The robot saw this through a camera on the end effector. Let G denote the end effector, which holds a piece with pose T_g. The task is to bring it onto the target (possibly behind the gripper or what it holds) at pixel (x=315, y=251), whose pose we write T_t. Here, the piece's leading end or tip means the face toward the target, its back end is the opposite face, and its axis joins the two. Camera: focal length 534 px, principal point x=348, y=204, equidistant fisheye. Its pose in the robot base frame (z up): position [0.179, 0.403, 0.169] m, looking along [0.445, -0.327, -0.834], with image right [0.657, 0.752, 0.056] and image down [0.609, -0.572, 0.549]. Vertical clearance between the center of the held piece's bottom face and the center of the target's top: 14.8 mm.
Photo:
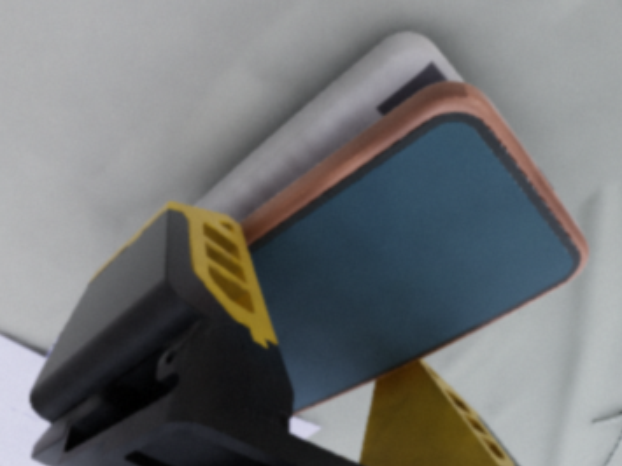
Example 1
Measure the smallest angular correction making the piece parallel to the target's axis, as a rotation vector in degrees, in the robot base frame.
[-6, -3, 0]

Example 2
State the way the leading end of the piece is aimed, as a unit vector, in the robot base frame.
[-0.05, 0.10, -0.99]

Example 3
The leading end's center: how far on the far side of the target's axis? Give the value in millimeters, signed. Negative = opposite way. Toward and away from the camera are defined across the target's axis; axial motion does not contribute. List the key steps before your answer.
Leading end at x=317, y=299, target at x=315, y=251
Gap along the axis ≈ 14.8 mm
Pushed straight on, it lands at x=317, y=270
Its miss has a component of 19.3 px further from the camera
Scale that way ≈ 2.25 px/mm
Offset = 19.3 / 2.25 = 8.6 mm
Answer: 8.6

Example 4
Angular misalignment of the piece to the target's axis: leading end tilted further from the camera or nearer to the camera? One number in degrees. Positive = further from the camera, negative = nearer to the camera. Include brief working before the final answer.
If it were straight, the piece would be seen about 43° from end-on
It's seen about 50° from end-on
Its back end leans 50 - 43 = 7° further from the camera, so its leading end points nearer to the camera
Answer: -7

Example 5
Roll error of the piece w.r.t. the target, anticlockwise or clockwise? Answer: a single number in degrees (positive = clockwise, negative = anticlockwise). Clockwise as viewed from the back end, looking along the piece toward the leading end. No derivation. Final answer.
0

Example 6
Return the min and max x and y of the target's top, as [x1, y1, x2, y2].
[125, 47, 534, 380]

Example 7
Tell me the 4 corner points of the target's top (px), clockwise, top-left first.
x=125, y=300, x=422, y=47, x=534, y=189, x=247, y=380

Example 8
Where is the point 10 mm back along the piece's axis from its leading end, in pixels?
x=316, y=323

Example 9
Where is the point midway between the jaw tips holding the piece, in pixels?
x=318, y=302

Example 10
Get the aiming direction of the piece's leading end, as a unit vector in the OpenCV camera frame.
[-0.02, -0.63, 0.77]

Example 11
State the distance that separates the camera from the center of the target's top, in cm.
18.1 cm

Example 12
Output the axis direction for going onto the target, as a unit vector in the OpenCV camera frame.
[-0.06, -0.55, 0.83]

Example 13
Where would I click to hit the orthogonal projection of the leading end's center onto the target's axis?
x=315, y=279
